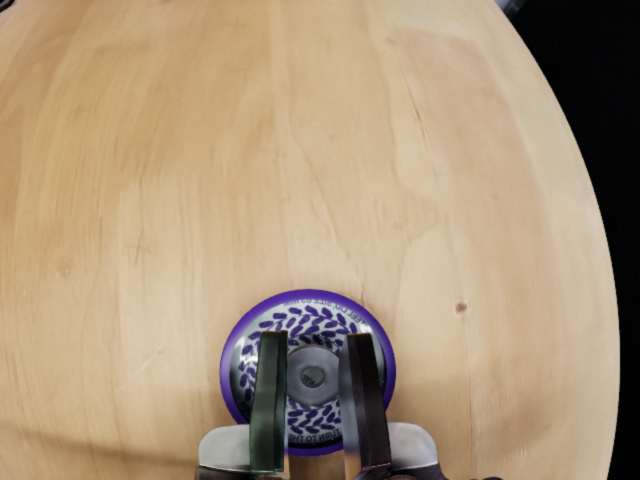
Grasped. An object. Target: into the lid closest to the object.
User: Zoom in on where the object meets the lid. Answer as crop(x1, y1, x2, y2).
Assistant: crop(150, 170, 440, 460)
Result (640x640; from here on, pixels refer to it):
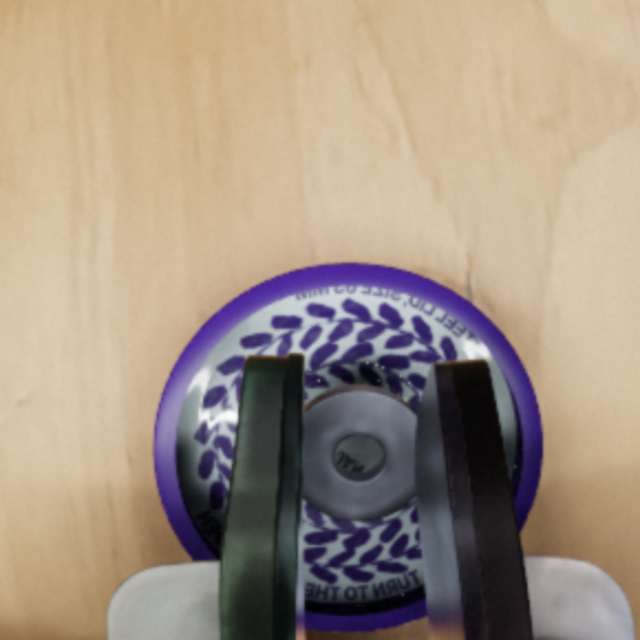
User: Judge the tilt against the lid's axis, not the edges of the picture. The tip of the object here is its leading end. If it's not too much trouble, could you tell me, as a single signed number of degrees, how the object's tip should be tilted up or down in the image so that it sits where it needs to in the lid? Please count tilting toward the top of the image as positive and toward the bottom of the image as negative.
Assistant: -9°
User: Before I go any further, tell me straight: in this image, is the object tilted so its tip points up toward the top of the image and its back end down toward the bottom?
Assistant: Yes
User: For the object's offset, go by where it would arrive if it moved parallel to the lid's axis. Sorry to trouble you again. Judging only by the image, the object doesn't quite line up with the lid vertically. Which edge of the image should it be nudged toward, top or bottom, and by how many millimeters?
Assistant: Bottom, 5 mm
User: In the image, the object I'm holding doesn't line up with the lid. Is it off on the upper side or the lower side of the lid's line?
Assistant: upper
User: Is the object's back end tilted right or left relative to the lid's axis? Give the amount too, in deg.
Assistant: Left, 2 deg
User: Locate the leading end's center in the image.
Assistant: (357, 451)
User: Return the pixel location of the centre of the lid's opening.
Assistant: (352, 459)
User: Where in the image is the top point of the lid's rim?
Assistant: (352, 285)
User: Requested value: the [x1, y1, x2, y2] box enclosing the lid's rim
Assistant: [176, 286, 521, 614]
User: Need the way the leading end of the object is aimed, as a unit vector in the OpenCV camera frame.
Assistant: [-0.09, 0.07, 0.99]
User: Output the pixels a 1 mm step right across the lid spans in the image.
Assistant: 6.1
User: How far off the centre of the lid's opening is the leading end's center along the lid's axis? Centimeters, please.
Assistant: Hard to tell from nearly end-on: probably 0.6 to 1.8 cm. A side view would settle it.
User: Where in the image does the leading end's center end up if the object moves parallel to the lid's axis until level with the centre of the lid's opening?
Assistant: (349, 433)
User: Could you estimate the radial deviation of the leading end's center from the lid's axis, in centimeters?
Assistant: 0.5 cm
